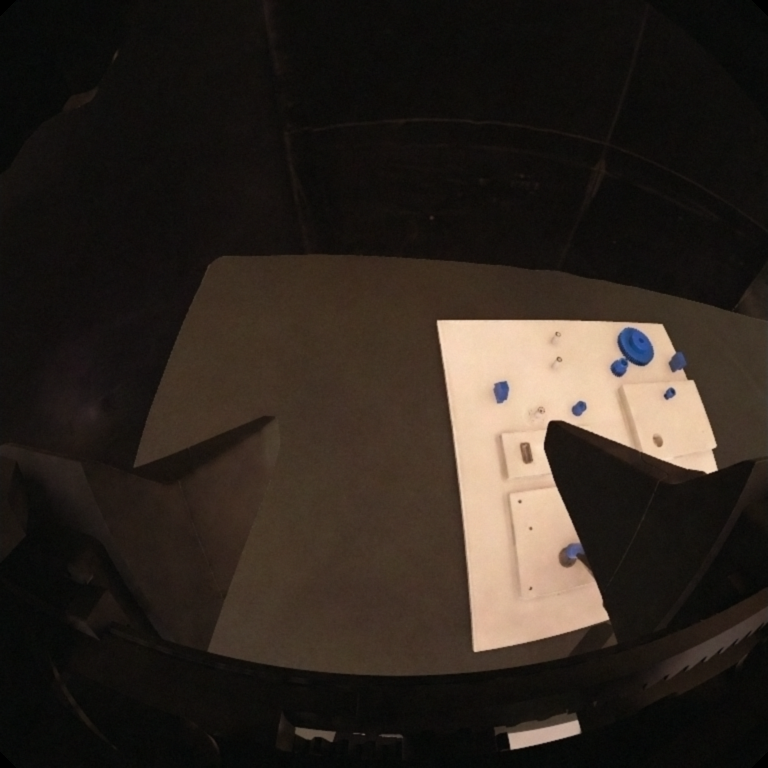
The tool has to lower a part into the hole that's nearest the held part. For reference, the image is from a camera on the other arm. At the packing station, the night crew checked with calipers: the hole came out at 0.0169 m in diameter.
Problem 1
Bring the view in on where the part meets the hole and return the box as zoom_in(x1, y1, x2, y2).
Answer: zoom_in(510, 500, 610, 600)
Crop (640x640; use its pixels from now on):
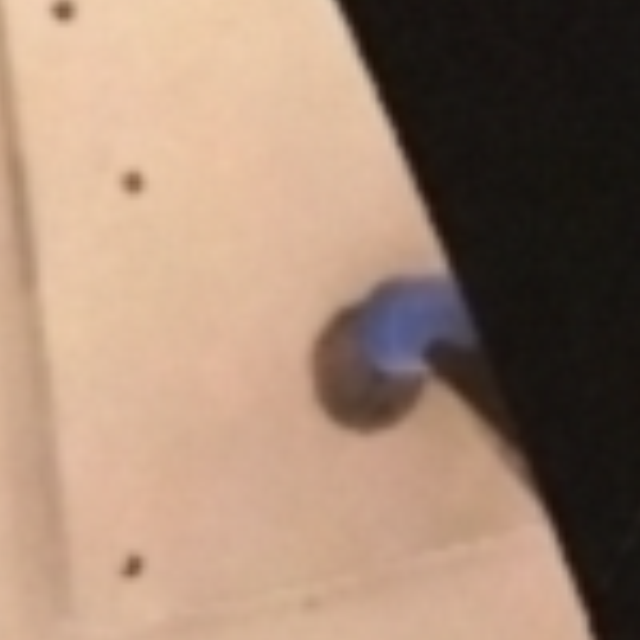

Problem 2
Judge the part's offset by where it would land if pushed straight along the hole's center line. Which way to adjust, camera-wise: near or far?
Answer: Near.

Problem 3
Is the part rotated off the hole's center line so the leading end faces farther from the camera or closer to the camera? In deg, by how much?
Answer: Farther, 4 degrees

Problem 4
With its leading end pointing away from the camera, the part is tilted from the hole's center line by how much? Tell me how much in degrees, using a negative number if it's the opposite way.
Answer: +4

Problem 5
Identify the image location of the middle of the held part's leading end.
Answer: (400, 323)

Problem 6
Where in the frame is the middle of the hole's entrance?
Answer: (369, 367)

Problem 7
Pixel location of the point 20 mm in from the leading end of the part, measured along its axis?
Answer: (454, 321)

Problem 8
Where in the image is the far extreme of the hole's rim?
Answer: (415, 359)

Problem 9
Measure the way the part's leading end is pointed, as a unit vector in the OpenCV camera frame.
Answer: [0.07, 0.42, 0.90]

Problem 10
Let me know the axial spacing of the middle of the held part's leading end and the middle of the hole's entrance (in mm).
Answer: 5.4 mm

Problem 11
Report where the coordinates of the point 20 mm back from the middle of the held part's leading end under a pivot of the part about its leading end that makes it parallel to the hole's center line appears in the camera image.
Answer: (460, 311)

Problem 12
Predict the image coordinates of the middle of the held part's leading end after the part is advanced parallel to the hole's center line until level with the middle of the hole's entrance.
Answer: (385, 326)
